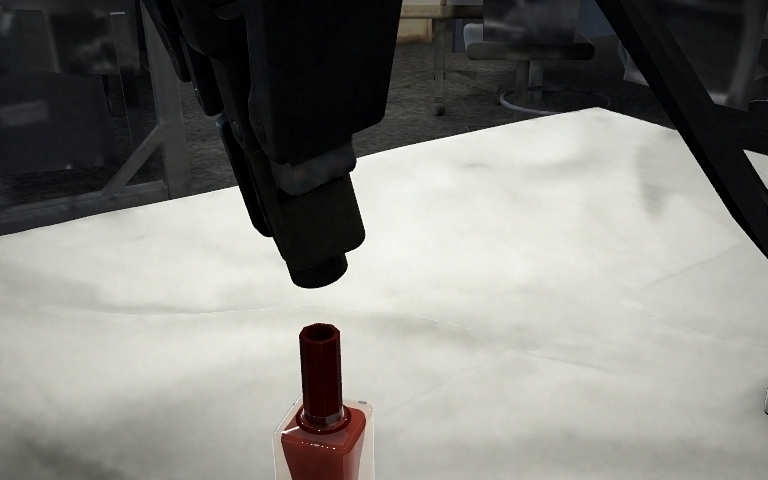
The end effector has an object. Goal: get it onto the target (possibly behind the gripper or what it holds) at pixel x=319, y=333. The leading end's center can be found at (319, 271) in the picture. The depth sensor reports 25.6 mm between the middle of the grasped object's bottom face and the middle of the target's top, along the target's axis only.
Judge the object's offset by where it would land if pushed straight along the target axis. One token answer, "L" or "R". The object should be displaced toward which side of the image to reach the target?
L
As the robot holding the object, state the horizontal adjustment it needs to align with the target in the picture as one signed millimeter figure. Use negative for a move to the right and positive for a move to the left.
+1 mm
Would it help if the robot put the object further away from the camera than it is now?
Yes
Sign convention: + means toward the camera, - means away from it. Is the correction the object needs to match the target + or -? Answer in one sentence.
The correction is -.
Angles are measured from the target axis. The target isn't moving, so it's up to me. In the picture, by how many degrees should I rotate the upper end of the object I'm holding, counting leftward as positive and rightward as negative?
-12°
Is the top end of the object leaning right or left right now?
Left
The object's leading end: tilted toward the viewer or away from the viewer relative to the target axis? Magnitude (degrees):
7 degrees away
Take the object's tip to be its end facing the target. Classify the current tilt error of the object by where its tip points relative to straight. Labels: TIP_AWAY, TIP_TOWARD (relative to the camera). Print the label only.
TIP_AWAY
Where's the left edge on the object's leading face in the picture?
(291, 277)
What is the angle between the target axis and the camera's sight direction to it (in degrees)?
59
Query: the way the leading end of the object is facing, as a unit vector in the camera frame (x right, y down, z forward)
[0.20, 0.82, 0.53]
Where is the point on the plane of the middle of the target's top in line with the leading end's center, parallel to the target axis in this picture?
(323, 347)
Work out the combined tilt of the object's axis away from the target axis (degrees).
14
